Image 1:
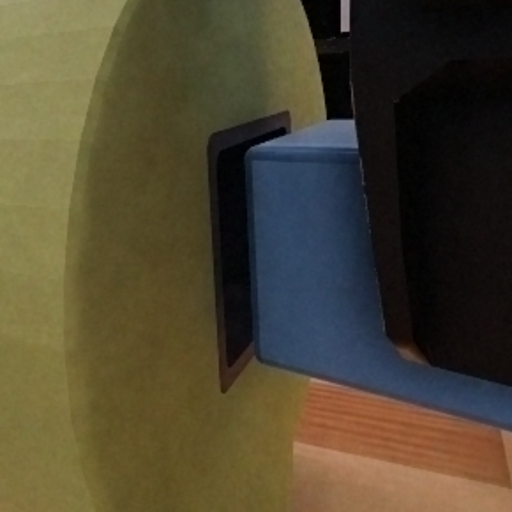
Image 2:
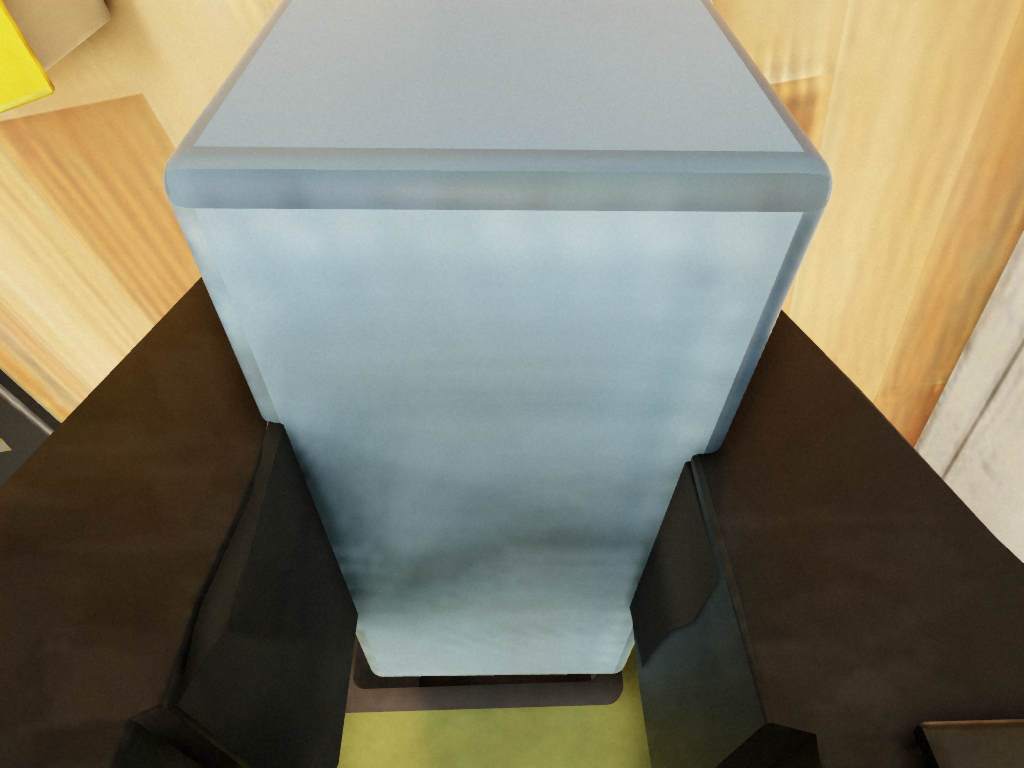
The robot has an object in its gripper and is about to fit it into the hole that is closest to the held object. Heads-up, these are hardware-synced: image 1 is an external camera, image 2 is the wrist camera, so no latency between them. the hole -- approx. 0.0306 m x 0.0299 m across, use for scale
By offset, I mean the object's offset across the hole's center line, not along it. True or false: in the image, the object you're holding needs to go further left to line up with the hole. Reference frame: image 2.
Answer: True
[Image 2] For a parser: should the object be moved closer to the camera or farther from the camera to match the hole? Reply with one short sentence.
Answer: It should be moved farther from the camera.
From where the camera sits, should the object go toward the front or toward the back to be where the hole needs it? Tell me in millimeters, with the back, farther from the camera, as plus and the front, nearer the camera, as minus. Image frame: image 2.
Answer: +3 mm
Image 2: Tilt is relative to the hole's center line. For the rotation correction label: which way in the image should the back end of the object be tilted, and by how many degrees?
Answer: Left, 6°
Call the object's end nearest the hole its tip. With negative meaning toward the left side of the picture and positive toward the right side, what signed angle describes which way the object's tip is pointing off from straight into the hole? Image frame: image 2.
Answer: -6°
